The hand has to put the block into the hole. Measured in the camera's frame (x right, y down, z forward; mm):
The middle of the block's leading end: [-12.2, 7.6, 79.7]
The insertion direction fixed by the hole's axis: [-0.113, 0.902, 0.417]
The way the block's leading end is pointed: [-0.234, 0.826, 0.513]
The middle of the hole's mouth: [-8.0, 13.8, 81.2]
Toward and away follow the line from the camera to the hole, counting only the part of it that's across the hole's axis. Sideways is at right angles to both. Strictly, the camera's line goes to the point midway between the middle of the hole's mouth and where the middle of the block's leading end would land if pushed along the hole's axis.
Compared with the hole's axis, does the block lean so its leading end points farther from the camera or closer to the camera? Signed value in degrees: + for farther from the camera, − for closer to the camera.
7

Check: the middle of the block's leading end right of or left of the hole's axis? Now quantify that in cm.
0.5 cm left

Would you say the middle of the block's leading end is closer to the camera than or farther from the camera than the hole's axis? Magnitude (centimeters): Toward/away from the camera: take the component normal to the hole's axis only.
0.2 cm farther

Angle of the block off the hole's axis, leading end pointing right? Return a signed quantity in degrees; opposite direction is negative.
-7
